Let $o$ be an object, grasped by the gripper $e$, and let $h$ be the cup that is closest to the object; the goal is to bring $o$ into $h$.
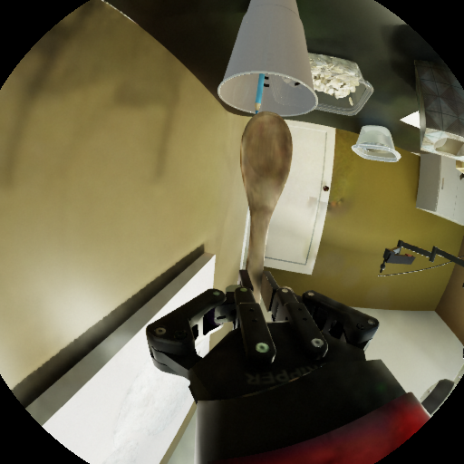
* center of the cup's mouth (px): x=267, y=98
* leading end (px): x=270, y=112
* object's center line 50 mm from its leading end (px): x=267, y=164
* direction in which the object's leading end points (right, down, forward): [0.09, -0.99, -0.14]
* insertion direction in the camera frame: [0.11, -0.96, -0.27]
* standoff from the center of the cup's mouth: 21.0 mm
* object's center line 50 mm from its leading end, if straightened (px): x=264, y=165
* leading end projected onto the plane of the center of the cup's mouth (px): x=271, y=93
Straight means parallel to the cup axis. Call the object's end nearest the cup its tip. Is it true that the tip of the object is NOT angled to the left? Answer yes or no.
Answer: no
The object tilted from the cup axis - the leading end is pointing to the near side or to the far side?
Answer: far side
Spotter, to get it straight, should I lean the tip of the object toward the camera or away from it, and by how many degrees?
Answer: Toward the camera, 7°
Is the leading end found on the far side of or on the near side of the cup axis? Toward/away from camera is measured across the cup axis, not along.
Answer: near side
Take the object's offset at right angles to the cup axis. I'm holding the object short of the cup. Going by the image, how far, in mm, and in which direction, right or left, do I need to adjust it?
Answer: 3.5 mm, left
